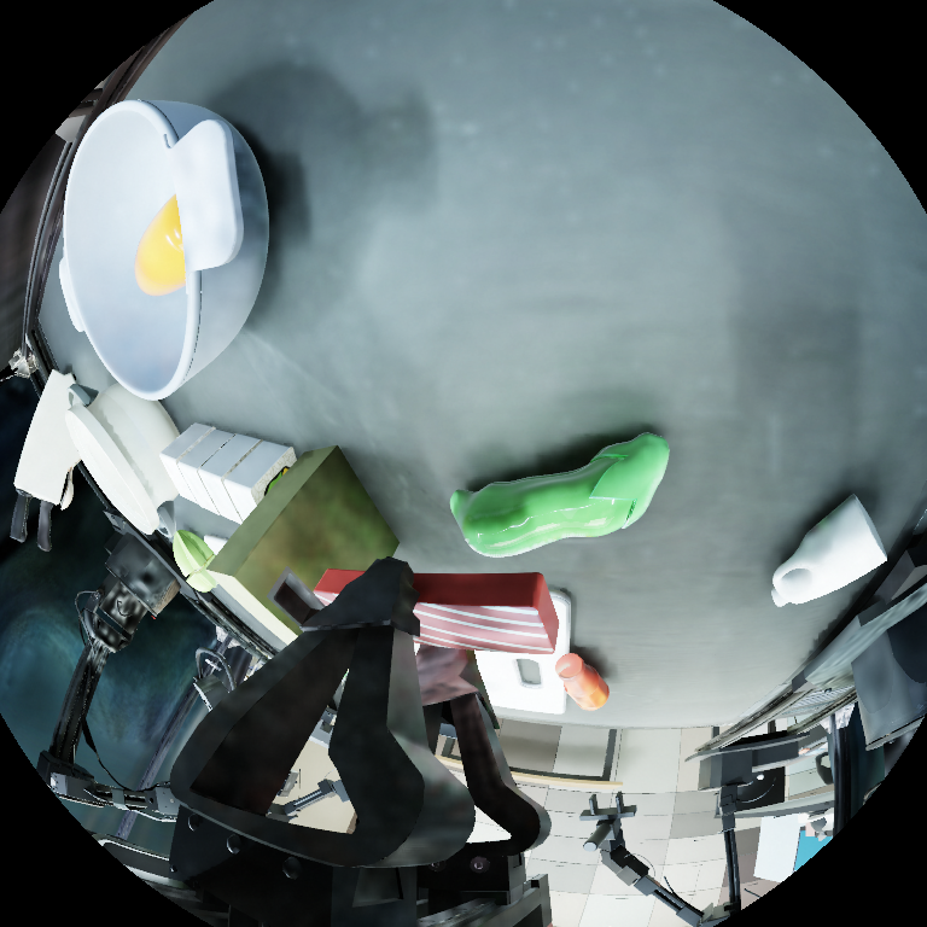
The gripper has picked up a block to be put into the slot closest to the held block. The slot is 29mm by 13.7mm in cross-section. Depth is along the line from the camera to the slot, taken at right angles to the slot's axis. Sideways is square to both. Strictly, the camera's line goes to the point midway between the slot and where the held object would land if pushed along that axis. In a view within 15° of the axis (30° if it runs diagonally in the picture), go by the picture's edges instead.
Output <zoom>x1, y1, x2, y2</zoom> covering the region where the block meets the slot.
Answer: <zoom>180, 330, 610, 760</zoom>
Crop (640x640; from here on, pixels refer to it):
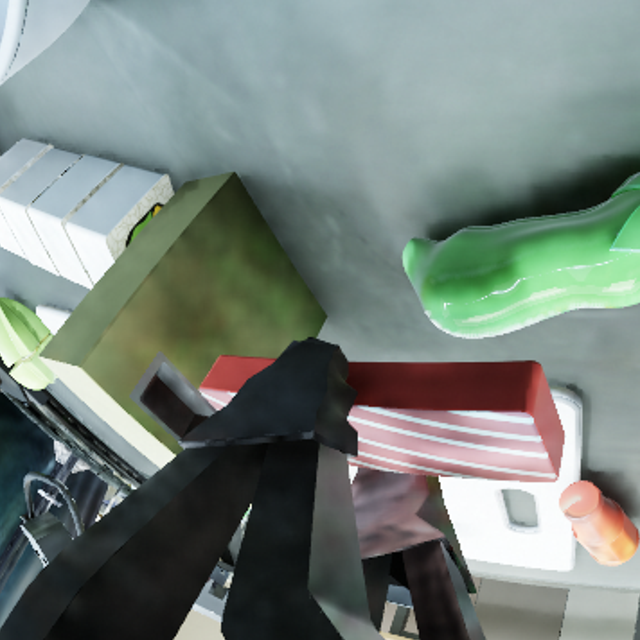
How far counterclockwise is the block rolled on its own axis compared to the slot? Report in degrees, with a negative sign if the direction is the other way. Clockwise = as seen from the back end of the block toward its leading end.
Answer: -2
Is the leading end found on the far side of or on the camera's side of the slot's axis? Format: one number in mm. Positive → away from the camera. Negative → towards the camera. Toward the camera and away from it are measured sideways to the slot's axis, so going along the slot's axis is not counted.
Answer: -5.6
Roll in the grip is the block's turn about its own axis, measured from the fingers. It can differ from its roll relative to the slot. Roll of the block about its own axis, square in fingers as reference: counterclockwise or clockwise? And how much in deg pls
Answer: clockwise, 1°
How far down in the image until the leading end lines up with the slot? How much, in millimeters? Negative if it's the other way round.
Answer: 4.7
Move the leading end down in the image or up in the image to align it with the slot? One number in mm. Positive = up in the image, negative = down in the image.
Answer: -4.7
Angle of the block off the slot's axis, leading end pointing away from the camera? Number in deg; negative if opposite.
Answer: 1
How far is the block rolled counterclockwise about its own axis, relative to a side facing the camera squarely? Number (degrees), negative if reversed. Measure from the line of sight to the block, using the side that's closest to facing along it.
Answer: -31
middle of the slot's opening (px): [182, 410]
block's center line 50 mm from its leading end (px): [417, 422]
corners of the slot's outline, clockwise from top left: [163, 360], [221, 419], [201, 455], [138, 399]
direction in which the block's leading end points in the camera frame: [-0.89, 0.13, 0.44]
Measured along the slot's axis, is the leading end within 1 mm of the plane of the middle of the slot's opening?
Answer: no
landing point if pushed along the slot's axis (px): [170, 391]
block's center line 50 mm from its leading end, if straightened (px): [419, 426]
